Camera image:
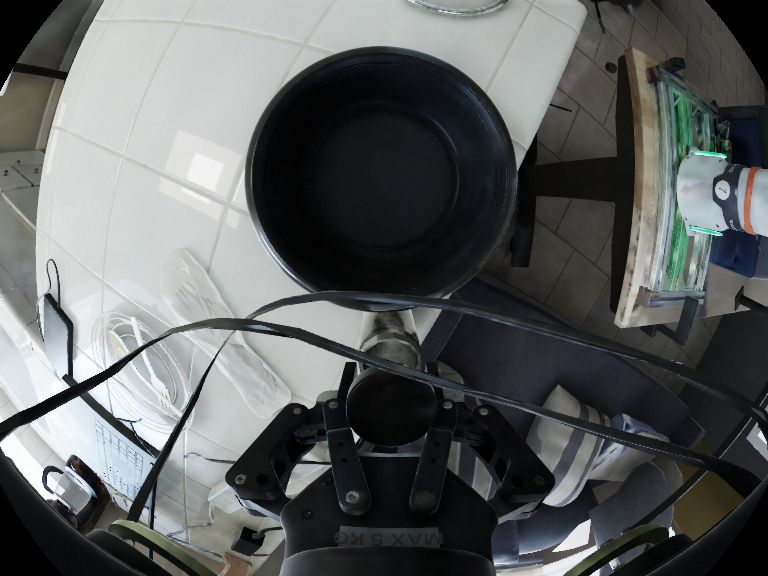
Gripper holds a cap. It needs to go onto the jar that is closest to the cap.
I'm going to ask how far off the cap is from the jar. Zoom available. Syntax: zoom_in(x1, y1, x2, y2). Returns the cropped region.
zoom_in(310, 270, 450, 410)
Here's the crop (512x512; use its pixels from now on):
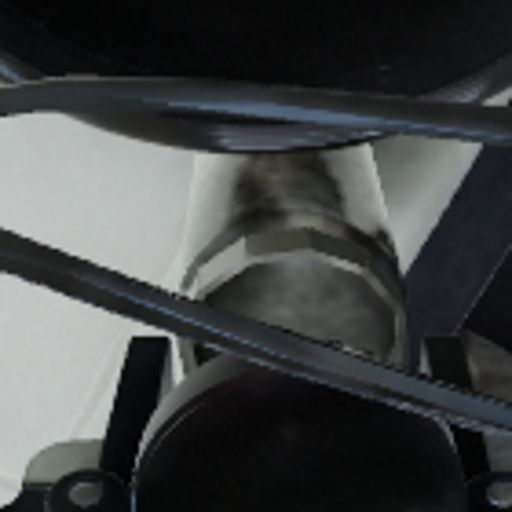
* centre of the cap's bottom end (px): [297, 481]
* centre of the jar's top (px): [293, 351]
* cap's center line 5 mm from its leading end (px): [297, 499]
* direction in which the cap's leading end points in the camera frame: [0.00, -0.14, 0.99]
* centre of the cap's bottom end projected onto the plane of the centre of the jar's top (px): [291, 352]
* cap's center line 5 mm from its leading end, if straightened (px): [298, 504]
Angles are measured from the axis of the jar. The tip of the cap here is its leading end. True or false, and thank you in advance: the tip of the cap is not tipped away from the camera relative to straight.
False
